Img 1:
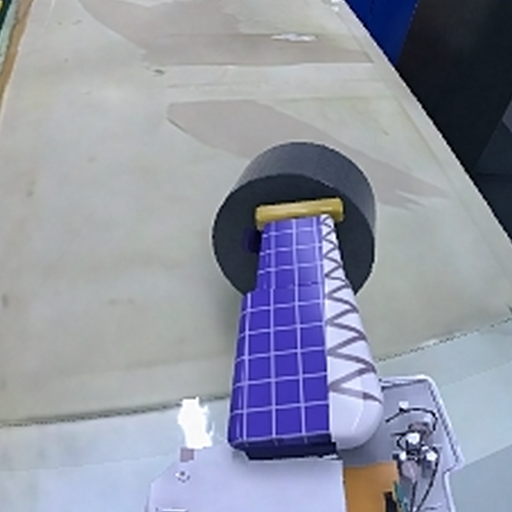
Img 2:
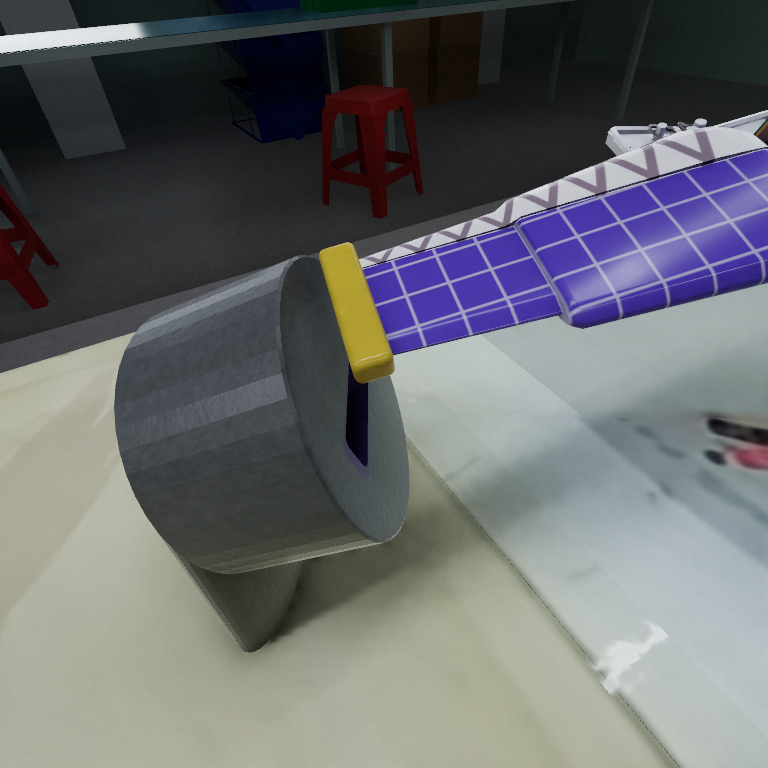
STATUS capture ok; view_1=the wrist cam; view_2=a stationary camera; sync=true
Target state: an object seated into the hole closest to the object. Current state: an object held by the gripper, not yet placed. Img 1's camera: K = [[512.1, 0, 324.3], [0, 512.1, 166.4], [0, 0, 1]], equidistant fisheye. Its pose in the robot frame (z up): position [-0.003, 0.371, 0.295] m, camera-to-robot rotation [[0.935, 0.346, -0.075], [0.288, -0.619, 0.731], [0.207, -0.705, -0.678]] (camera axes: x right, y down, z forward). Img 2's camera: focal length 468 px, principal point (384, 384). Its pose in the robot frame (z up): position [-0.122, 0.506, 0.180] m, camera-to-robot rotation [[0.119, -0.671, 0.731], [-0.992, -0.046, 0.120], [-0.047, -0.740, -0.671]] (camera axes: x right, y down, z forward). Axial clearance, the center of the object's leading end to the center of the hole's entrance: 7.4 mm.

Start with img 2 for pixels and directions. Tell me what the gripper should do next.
Swing the object's back end 17° toward the camera, pivoting on its leading end. Turn it 15° clockwise, as seen from its back end. Move the object 22 mm down in the image and 18 mm away from the camera. Then slide it straight in.

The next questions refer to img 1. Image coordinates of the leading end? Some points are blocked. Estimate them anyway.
(298, 207)

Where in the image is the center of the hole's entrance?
(291, 250)

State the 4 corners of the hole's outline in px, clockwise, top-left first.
(250, 229), (337, 248), (332, 270), (247, 251)

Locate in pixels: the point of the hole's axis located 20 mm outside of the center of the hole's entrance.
(285, 271)

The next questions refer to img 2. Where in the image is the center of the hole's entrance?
(358, 393)

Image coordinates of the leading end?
(335, 314)

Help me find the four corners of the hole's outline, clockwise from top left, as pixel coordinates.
(350, 328), (368, 356), (367, 470), (345, 443)

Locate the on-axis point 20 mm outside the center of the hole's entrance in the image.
(421, 373)

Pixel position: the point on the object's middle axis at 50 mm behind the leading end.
(523, 257)

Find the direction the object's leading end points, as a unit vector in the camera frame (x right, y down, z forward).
[-0.95, 0.30, -0.03]

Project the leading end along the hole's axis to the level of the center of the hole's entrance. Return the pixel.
(309, 323)

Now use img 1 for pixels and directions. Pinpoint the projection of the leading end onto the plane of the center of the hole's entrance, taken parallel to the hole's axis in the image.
(301, 200)
